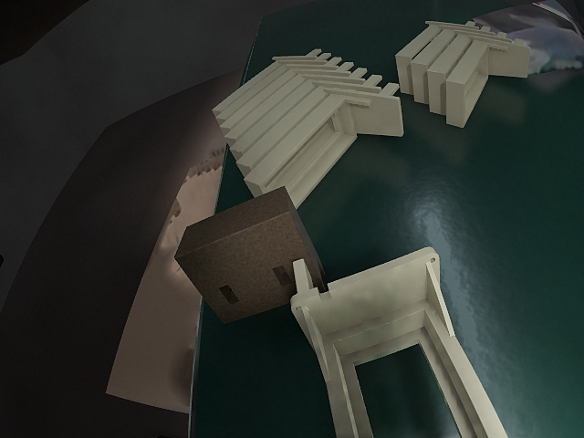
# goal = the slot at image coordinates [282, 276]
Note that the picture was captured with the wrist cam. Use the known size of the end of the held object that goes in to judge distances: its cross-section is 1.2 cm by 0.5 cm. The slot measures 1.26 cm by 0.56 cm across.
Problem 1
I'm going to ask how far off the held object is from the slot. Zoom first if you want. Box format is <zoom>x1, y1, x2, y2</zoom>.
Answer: <zoom>200, 210, 370, 380</zoom>
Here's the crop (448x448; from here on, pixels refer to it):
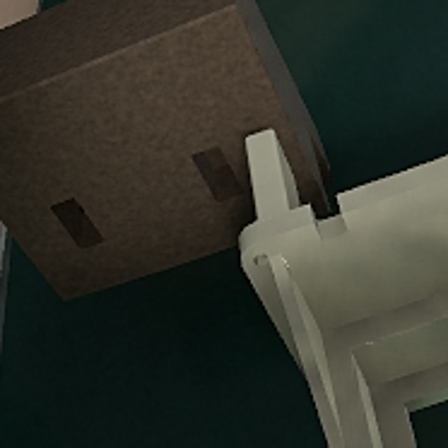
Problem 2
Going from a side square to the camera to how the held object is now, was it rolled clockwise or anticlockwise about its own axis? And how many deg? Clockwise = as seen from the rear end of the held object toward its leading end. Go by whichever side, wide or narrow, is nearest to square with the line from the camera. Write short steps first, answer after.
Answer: Across its leading end, its midline runs from [255, 162] to [283, 152]
Square to the camera, that would run from [255, 160] to [284, 154]
So it's rolled about 10° anticlockwise
=> anticlockwise, 10°
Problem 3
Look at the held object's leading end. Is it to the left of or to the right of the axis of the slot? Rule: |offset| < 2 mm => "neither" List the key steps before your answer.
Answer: Leading end at [269, 157], slot at [218, 174]
Gap along the axis ≈ 9.9 mm
Pushed straight in, it lands at [263, 123]
Its miss has a component of 52.1 px to the right
Scale that way ≈ 5.53 px/mm
Offset = 52.1 / 5.53 = 9.4 mm
=> right
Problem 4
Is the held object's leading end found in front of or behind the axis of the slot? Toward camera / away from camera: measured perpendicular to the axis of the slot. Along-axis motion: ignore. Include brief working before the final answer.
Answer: Leading end at [269, 157], slot at [218, 174]
Gap along the axis ≈ 9.9 mm
Pushed straight in, it lands at [263, 123]
Its miss has a component of 44.1 px toward the viewer
Scale that way ≈ 4.38 px/mm
Offset = 44.1 / 4.38 = 10.1 mm
=> in front
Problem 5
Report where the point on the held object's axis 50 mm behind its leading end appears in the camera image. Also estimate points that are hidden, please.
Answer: [317, 411]
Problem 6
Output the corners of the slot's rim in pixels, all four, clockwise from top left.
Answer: [190, 155], [219, 145], [244, 193], [217, 203]
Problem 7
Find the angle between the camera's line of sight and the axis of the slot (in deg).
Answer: 39°
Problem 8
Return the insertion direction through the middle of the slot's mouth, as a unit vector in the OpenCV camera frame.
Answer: [-0.09, -0.47, 0.88]
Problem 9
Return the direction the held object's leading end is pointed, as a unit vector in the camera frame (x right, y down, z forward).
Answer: [-0.09, -0.50, 0.86]
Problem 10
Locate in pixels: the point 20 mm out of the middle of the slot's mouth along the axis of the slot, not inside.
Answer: [226, 249]
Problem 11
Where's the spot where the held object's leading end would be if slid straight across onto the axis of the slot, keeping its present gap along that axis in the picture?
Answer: [222, 210]
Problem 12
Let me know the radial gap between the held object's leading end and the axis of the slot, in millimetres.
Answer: 13.8 mm
